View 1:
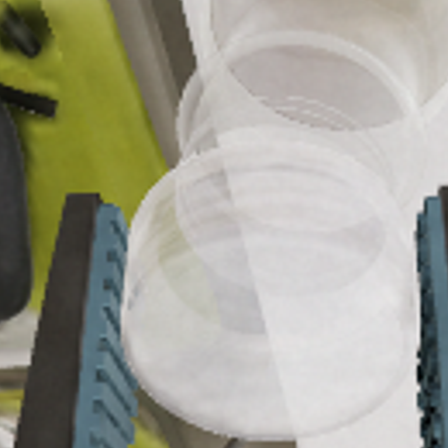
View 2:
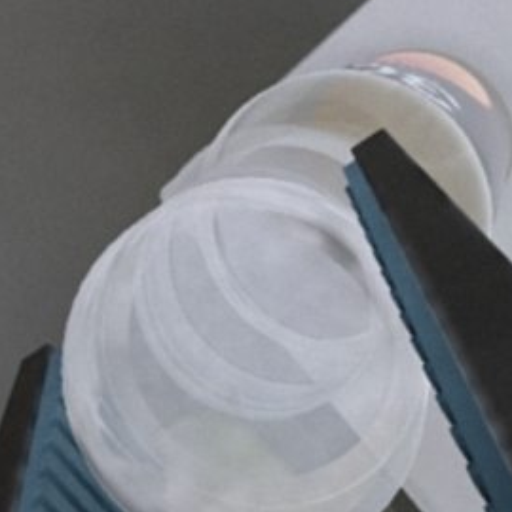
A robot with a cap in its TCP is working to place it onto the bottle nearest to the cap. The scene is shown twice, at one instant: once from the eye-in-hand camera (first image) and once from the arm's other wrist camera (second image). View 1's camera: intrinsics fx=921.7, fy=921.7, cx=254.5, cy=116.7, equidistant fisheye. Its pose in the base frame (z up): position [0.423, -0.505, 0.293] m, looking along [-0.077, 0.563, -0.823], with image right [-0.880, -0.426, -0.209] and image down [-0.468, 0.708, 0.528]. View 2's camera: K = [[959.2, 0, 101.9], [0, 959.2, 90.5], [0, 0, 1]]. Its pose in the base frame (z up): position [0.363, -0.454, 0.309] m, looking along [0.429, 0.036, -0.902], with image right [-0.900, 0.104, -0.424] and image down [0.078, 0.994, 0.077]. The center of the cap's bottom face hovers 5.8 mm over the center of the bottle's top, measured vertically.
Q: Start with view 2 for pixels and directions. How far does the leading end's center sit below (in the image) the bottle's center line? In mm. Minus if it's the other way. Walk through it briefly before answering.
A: Leading end at [256, 342], bottle at [252, 293]
Gap along the axis ≈ 5.8 mm
Pushed straight on, it lands at [268, 328]
Its miss has a component of 32.8 px down in the image
Scale that way ≈ 7.3 px/mm
Offset = 32.8 / 7.3 = 4.5 mm
=> 4.5
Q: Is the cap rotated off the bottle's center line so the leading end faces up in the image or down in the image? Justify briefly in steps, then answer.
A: Leading end at [256, 342]
20 mm back along its center line: [231, 382]
If it were straight, that would be at [205, 400]
The difference has a component of 21.3 px up in the image
At about 8.93 px/mm, that's 21.3 / 8.93 = 2.4 mm
Its rear end leans asin(2.4 / 20) = 7° that way, so its leading end points down in the image
=> down
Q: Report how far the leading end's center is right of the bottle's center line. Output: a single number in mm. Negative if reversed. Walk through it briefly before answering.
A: Leading end at [256, 342], bottle at [252, 293]
Gap along the axis ≈ 5.8 mm
Pushed straight on, it lands at [268, 328]
Its miss has a component of 17.0 px right
Scale that way ≈ 7.36 px/mm
Offset = 17.0 / 7.36 = 2.3 mm
=> 2.3
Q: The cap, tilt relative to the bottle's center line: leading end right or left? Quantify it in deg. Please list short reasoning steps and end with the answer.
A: Leading end at [256, 342]
20 mm back along its center line: [231, 382]
If it were straight, that would be at [205, 400]
The difference has a component of 25.9 px right
At about 8.95 px/mm, that's 25.9 / 8.95 = 2.9 mm
Its rear end leans asin(2.9 / 20) = 8° that way, so its leading end points left
=> left, 8°
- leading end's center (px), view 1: [271, 254]
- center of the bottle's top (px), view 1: [282, 204]
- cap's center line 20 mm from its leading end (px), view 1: [270, 351]
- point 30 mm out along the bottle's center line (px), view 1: [238, 348]
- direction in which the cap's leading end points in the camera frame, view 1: [0.02, -0.52, 0.85]
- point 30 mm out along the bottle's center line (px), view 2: [171, 369]
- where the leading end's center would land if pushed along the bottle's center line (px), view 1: [279, 230]
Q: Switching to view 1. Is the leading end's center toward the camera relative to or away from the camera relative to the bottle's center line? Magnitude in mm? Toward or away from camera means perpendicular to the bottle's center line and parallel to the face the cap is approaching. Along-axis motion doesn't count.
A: away, 5.0 mm
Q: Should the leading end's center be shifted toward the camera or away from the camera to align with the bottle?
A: toward
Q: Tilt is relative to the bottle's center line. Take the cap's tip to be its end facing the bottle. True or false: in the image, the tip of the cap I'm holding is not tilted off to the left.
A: False
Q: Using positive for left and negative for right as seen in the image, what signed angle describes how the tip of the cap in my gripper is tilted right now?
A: 10°
